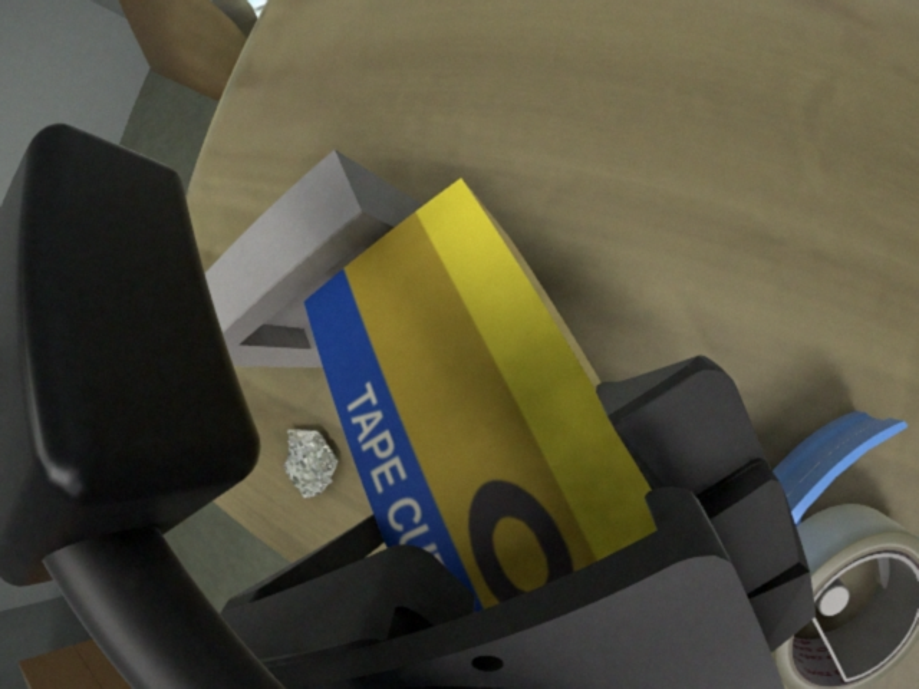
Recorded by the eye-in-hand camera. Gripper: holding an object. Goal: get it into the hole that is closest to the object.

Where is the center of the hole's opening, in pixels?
(330, 306)
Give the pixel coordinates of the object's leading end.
(412, 268)
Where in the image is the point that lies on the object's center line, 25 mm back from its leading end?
(433, 311)
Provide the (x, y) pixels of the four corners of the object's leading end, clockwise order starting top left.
(303, 301), (461, 177), (512, 240), (378, 335)
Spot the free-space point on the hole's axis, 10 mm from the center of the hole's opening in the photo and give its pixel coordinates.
(337, 324)
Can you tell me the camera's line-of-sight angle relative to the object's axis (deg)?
52.8
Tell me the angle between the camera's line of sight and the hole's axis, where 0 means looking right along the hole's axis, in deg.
66.0
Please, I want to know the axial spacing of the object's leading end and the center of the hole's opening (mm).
10
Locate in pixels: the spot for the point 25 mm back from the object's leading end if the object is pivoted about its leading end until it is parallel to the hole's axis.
(435, 316)
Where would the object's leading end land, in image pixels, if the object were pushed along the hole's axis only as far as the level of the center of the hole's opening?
(404, 250)
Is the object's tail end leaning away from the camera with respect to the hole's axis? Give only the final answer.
No
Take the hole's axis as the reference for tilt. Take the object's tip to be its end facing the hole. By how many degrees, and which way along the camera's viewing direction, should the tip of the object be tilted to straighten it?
12.8° toward the camera
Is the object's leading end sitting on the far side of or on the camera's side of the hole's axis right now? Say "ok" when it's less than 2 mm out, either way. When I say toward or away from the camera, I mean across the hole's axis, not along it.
Camera's side
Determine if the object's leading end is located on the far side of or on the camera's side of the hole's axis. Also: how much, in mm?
25 mm to the camera's side
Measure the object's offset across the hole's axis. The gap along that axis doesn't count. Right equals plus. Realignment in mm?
-43 mm
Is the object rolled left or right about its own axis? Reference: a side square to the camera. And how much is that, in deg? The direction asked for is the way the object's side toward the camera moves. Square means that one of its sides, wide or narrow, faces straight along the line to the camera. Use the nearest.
17.8° left
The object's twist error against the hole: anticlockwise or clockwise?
The twist error is clockwise.
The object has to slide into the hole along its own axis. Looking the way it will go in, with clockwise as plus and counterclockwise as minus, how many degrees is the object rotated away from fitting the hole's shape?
+3.1°
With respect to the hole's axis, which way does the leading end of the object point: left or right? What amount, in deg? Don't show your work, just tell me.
1.4° right
